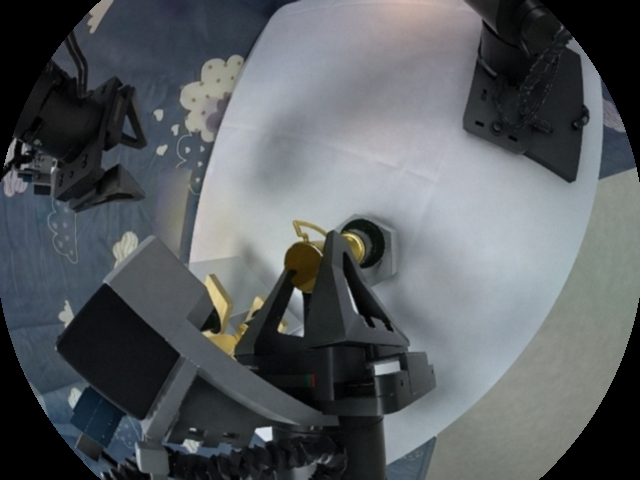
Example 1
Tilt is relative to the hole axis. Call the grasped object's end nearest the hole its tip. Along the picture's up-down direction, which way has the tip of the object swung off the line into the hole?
Upward

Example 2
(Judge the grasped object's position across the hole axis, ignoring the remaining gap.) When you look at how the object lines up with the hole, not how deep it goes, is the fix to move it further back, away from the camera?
Yes

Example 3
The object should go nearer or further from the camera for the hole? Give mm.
Further, 10.2 mm.

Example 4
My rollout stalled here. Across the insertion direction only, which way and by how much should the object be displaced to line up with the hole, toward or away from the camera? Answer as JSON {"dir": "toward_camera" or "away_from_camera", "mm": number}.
{"dir": "away_from_camera", "mm": 10.2}

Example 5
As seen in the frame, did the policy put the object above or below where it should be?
Above

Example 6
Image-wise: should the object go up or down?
Down
